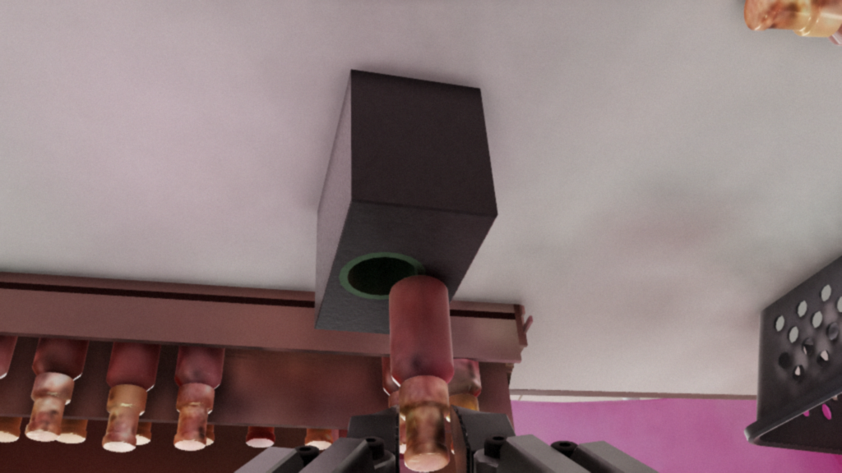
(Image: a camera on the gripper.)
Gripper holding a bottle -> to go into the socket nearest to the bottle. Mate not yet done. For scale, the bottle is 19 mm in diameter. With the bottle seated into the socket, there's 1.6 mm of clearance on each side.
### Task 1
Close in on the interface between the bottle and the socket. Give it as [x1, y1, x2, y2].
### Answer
[190, 143, 520, 473]
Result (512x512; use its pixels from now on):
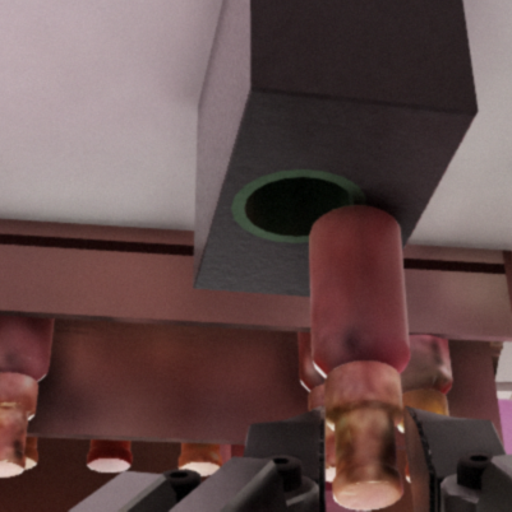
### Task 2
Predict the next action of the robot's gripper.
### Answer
Swing the bottle's back end 3 degrees away from the camera, pivoting on its leading end. Move the bottle 11 mm left and 6 mm toward the camera. Then slide it straight in.
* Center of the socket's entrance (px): (299,207)
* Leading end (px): (354,227)
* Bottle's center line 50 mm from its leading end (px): (367,455)
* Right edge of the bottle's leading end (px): (399,225)
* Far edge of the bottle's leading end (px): (355,252)
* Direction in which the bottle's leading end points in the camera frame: [-0.05, -0.78, 0.62]
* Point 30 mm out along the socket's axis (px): (303,341)
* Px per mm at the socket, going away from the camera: 2.7
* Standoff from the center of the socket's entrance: 2 mm
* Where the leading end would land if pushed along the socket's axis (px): (354,220)
